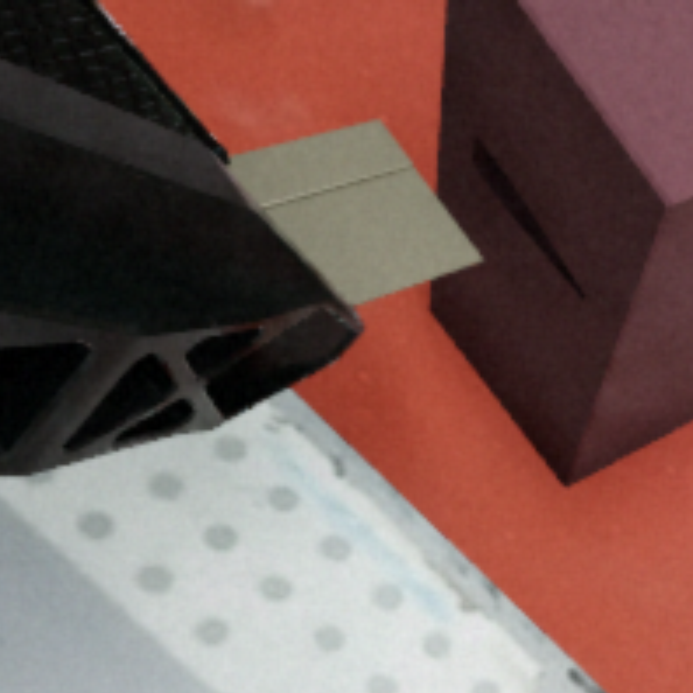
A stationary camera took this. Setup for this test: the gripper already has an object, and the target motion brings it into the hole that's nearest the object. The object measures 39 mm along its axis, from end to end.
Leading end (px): (432,191)
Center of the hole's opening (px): (529,224)
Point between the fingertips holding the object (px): (270,238)
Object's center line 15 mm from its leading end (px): (310,228)
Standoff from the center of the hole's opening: 0.012 m
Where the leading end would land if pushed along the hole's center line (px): (516,165)
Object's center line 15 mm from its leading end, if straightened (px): (310,230)
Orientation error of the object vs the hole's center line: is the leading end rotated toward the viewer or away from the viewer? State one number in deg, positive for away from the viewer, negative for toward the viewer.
+1
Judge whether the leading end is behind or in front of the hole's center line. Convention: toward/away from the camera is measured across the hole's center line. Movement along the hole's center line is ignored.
In front
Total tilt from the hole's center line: 1°
